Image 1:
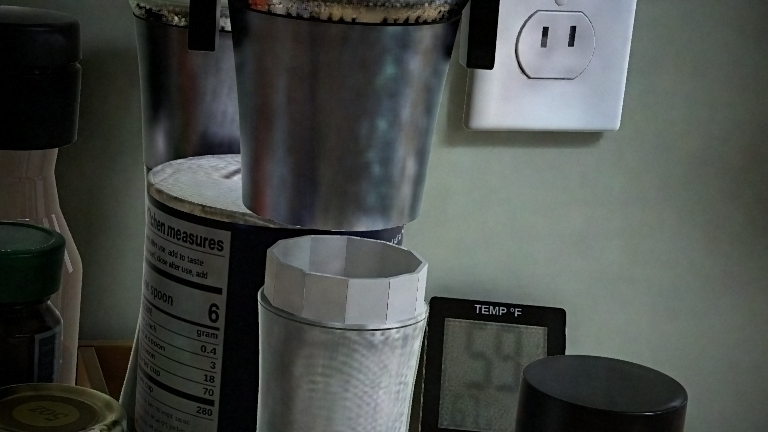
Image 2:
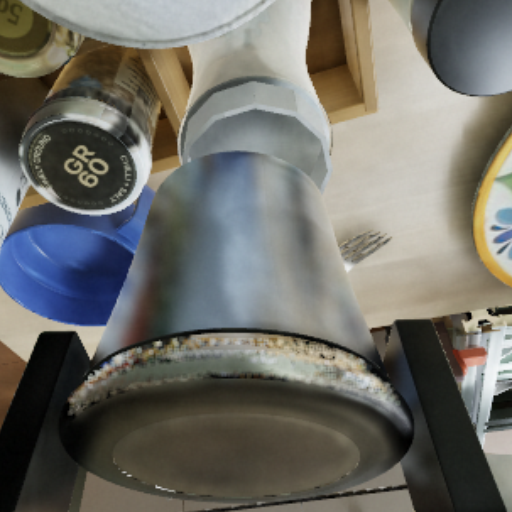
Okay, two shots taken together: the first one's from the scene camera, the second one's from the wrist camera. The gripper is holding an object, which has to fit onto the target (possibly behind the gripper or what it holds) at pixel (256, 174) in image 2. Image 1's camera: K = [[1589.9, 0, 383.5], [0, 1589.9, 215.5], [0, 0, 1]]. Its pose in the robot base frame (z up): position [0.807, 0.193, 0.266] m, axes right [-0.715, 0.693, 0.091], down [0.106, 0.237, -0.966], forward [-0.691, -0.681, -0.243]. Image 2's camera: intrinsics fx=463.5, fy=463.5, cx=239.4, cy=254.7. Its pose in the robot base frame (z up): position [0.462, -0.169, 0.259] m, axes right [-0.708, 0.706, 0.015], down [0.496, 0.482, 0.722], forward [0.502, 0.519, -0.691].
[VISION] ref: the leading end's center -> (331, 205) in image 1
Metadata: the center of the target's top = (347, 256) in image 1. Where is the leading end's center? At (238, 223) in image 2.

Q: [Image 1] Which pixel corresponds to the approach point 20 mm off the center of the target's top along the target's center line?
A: (353, 185)
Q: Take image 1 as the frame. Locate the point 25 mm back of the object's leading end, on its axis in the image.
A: (337, 114)
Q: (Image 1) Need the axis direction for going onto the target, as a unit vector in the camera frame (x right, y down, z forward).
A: [-0.09, 0.97, 0.24]
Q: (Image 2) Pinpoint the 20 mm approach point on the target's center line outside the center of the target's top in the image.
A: (259, 220)
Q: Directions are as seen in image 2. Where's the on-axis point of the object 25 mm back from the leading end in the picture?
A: (237, 296)
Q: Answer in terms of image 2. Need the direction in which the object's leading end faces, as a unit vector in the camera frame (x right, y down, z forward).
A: [0.00, -0.74, 0.67]
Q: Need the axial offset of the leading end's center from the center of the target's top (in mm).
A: 15.1
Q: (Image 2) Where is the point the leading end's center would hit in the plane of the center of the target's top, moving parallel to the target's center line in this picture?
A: (237, 189)
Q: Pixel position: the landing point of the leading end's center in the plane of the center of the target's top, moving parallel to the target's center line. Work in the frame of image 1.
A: (327, 259)
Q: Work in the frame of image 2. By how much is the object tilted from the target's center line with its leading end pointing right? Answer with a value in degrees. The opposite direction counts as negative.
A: 1
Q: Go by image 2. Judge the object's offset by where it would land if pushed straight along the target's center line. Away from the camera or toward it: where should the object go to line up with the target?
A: Toward it
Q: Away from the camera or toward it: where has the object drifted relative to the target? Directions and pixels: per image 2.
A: Away from it
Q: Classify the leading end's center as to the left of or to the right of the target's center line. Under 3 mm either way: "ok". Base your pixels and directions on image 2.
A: left
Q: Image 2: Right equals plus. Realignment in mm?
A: 5.6 mm
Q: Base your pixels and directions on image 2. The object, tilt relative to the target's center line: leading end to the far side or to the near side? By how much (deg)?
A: 2 degrees to the near side
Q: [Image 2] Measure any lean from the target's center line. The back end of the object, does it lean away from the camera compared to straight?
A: Yes
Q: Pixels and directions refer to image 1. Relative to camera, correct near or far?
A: Far
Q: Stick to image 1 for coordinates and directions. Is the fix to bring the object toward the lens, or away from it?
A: Away from the lens, 5.2 mm.
